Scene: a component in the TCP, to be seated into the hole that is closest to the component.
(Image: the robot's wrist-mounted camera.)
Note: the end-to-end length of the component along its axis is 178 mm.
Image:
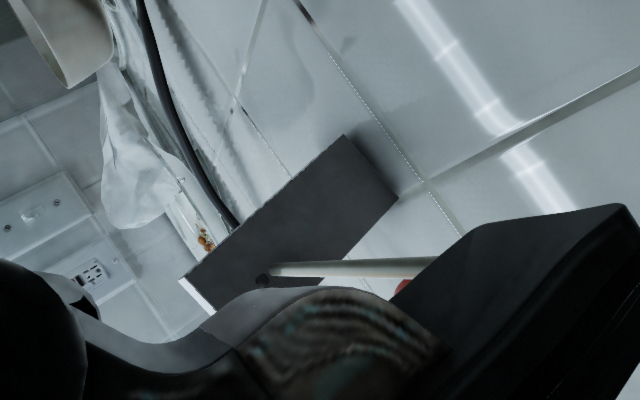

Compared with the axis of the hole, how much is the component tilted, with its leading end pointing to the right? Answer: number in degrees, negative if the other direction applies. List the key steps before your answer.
Leading end at (274, 269)
50 mm back along its center line: (323, 269)
If it were straight, that would be at (320, 259)
The difference has a component of 2.9 px to the right
At about 3.45 px/mm, that's 2.9 / 3.45 = 0.8 mm
Its rear end leans asin(0.8 / 50) = 1° that way, so its leading end points to the left
Answer: -1
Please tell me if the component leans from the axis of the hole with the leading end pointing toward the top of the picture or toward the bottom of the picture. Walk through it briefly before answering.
Leading end at (274, 269)
50 mm back along its center line: (323, 269)
If it were straight, that would be at (320, 259)
The difference has a component of 9.2 px toward the bottom of the picture
At about 3.71 px/mm, that's 9.2 / 3.71 = 2.5 mm
Its rear end leans asin(2.5 / 50) = 3° that way, so its leading end points toward the top of the picture
Answer: up
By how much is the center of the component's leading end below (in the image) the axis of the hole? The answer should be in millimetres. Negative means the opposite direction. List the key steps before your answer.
Leading end at (274, 269), hole at (262, 280)
Gap along the axis ≈ 4.9 mm
Pushed straight in, it lands at (270, 270)
Its miss has a component of 10.6 px toward the top of the picture
Scale that way ≈ 2.66 px/mm
Offset = 10.6 / 2.66 = 4.0 mm
Answer: -4.0
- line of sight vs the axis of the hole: 13 degrees
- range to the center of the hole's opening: 17.5 cm
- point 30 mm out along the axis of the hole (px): (284, 277)
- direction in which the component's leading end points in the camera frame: [-0.36, 0.14, 0.92]
